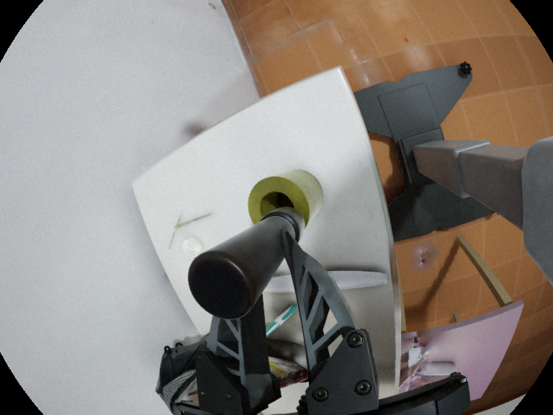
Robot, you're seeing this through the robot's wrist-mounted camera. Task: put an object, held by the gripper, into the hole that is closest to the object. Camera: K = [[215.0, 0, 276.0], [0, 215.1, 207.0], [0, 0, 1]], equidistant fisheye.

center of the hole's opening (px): (276, 210)
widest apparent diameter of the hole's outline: 38 px
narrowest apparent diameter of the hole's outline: 33 px
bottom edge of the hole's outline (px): (276, 227)
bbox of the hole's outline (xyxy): [260, 191, 294, 227]
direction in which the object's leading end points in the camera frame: [0.24, -0.11, 0.96]
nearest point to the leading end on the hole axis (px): (274, 211)
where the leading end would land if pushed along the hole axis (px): (289, 222)
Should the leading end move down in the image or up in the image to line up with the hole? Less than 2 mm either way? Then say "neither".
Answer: up
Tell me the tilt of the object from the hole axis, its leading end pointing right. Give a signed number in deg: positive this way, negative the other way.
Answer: -9
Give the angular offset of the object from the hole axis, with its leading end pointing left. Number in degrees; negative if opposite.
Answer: +9
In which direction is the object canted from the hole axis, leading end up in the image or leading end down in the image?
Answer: down
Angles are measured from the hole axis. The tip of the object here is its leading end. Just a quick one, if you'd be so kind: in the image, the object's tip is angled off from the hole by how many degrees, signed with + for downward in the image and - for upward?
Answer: +10°
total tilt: 14°
